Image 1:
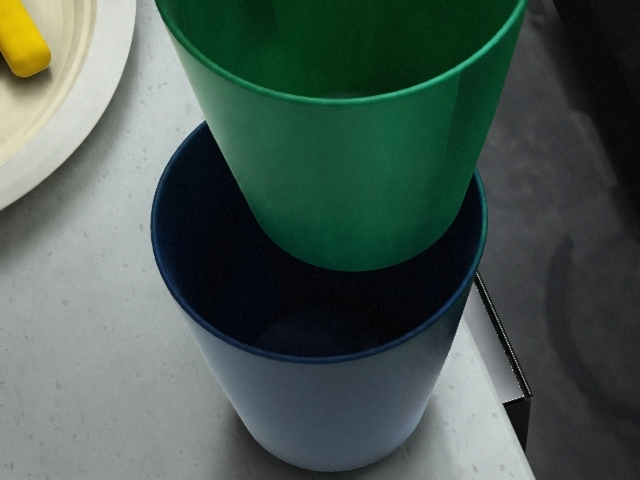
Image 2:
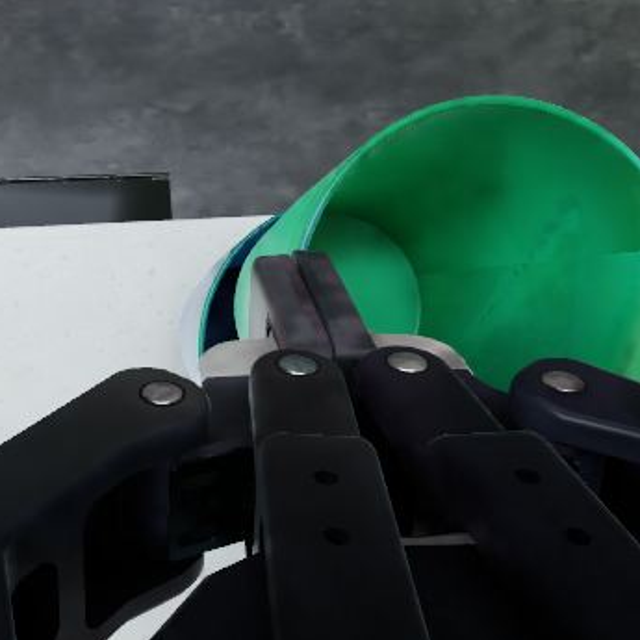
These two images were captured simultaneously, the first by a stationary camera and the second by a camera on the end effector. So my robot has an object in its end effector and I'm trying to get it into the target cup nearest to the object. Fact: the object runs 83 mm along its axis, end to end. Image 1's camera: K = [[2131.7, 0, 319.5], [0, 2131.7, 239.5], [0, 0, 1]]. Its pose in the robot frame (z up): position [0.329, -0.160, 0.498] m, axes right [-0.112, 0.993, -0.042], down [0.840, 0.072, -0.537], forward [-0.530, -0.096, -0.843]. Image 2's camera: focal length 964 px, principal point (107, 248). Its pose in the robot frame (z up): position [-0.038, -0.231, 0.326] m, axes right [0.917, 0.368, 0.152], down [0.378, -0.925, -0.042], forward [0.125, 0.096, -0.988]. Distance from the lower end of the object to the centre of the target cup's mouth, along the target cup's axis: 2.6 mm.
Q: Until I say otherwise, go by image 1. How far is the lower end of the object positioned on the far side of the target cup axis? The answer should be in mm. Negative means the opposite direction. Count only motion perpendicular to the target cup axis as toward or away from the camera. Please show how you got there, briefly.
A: Image 1: leading end at (356, 179), target cup at (318, 214)
Image 2: leading end at (329, 307), target cup at (344, 347)
Let g be the gap along the axis, d the offset away from image 1's camera, and s the offset to the right in image 1
s ≈ 9.3 mm
In image 1 it looks 7.5 mm out along the axis: 0.55 g + 0.84 d - 0.01 s = 7.5
In image 2 it looks -5.2 mm out along the axis: 0.39 g - 0.92 d + 0.07 s = -5.2
Solving: g = 2.5 mm, d = 7.4 mm
=> 7.4
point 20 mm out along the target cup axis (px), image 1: (314, 166)
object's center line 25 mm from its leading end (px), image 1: (352, 116)
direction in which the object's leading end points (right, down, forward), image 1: [0.05, 0.54, 0.84]
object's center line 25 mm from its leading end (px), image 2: (368, 309)
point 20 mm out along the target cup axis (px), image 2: (376, 352)
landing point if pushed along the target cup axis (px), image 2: (325, 306)
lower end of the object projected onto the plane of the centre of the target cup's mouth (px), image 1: (356, 185)
